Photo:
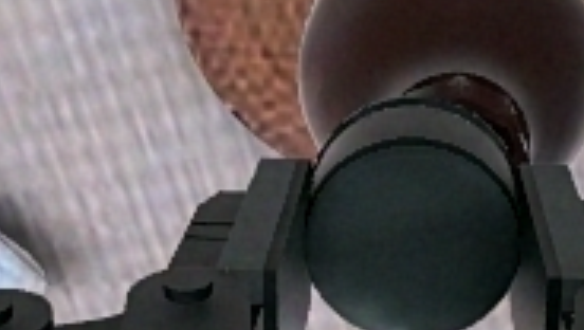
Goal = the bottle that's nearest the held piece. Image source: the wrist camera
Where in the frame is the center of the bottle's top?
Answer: [456, 169]

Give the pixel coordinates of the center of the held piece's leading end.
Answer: [413, 194]

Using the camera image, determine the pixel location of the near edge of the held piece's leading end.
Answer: [410, 95]

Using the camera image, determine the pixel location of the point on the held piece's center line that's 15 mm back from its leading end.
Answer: [412, 238]

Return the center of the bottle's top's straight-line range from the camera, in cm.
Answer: 18.1 cm

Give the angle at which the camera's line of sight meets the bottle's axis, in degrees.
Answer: 20°

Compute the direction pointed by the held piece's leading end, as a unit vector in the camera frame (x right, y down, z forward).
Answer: [0.02, -0.31, 0.95]

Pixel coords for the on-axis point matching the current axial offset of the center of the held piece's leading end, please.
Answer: [460, 210]

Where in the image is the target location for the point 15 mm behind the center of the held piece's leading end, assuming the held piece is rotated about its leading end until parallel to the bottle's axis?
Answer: [412, 237]

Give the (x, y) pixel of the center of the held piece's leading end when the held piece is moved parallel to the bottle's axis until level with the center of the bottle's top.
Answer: [414, 155]

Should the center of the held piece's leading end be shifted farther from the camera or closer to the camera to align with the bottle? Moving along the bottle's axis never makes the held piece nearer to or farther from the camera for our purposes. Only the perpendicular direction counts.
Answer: Farther

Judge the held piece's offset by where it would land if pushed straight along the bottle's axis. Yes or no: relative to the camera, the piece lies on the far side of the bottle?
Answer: No

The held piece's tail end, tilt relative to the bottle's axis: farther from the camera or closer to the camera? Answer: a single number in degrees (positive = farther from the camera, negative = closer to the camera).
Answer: 1
